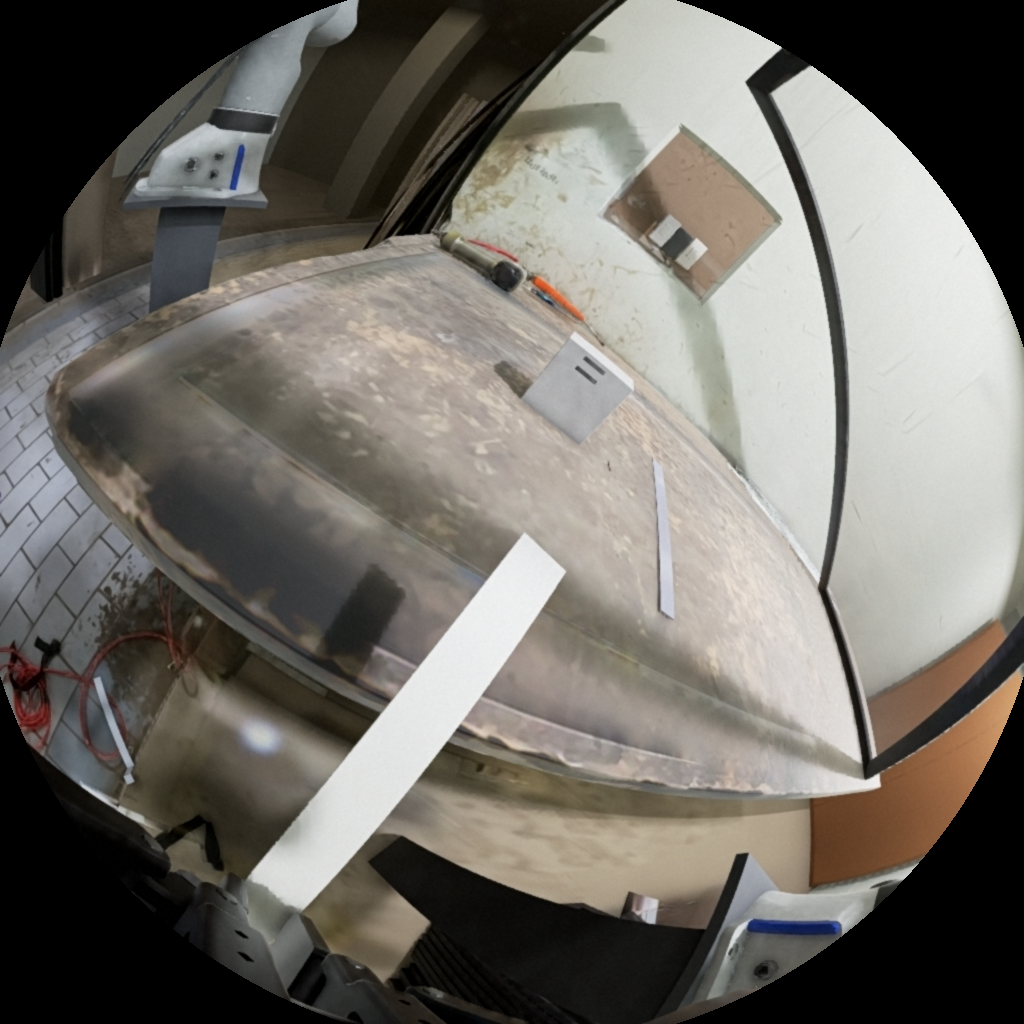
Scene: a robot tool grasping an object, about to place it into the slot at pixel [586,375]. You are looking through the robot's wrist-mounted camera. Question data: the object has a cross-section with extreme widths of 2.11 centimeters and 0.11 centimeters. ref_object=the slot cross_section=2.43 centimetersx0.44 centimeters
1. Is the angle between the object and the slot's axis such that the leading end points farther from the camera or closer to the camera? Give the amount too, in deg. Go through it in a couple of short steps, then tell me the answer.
If it were straight, the object would be seen about 45° from end-on
It's seen about 60° from end-on
Its rear end leans 60 - 45 = 15° farther from the camera, so its leading end points closer to the camera
Answer: 15° closer
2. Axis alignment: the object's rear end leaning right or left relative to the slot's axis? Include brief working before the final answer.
Leading end at (545, 552)
50 mm back along its center line: (461, 668)
If it were straight, that would be at (504, 676)
The difference has a component of 44.2 px left
At about 3.52 px/mm, that's 44.2 / 3.52 = 12.6 mm
Its rear end leans asin(12.6 / 50) = 15° that way, so its leading end points right
Answer: left
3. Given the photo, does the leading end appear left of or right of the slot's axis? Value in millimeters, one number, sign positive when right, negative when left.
8.6
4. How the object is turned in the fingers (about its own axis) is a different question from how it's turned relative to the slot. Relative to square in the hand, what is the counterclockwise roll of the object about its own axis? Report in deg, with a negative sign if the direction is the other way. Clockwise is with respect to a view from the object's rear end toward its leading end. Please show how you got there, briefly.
Across its leading end, its midline runs from (524, 532) to (565, 571)
Square in the fingers, that would run from (523, 533) to (565, 570)
So it's rolled about 2° clockwise
Answer: -2
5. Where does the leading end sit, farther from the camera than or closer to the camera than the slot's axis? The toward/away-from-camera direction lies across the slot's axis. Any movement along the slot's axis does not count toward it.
closer
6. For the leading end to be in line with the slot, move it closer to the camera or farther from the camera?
farther
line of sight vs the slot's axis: 17°
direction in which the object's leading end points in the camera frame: [0.54, -0.66, 0.53]
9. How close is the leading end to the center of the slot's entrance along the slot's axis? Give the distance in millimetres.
Hard to tell at this size: probably 236 to 273 mm. A closer look would settle it.
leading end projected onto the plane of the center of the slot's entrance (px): (598, 367)
